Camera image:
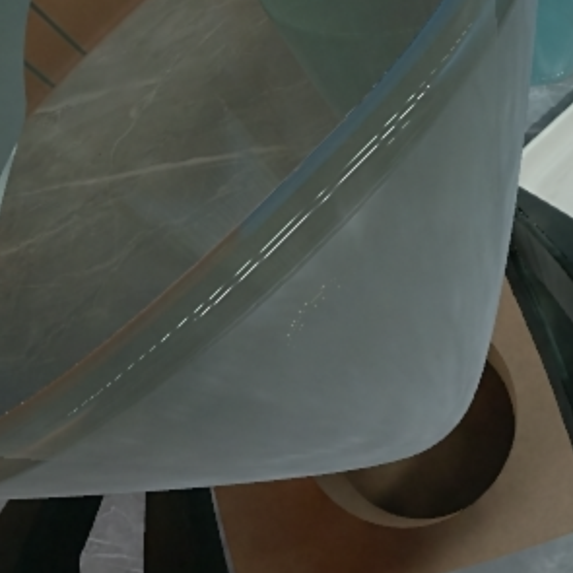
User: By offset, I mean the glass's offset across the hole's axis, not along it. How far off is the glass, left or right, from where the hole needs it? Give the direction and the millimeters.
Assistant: 5.2 mm left
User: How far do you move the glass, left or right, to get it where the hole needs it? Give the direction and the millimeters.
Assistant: 5.2 mm right
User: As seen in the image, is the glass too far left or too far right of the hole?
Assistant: Too far left
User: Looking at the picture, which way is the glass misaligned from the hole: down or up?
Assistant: Up
